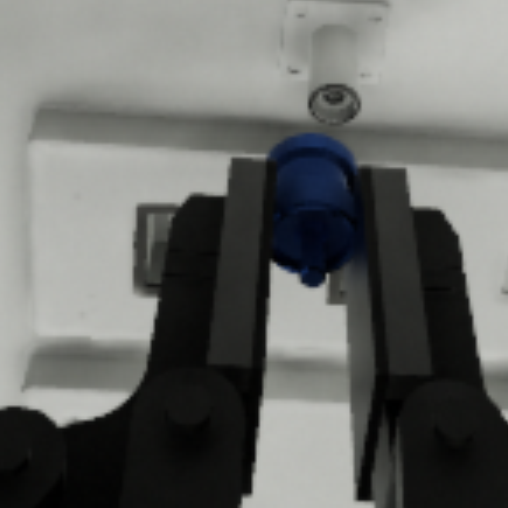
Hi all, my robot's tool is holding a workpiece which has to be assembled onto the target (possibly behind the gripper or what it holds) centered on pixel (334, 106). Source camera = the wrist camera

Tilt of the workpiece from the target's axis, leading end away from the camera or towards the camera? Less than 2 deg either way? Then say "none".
Away
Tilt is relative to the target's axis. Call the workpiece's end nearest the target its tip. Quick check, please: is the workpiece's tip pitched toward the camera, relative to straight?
No
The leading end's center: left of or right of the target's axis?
Left
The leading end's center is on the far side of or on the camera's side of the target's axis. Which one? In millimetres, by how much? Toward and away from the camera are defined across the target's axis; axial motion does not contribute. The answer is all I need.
3.2 mm to the far side
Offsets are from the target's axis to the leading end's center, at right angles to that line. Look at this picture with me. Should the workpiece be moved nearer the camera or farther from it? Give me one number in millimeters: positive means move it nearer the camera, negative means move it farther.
+3.2 mm
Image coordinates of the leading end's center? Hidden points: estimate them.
(310, 170)
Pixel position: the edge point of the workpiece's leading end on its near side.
(309, 130)
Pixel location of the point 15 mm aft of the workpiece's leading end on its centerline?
(310, 240)
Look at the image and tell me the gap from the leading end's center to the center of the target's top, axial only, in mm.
10.4
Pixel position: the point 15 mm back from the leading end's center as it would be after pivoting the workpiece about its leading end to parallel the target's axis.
(308, 249)
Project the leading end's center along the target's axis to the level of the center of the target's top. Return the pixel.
(310, 121)
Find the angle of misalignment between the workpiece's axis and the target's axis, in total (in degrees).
7
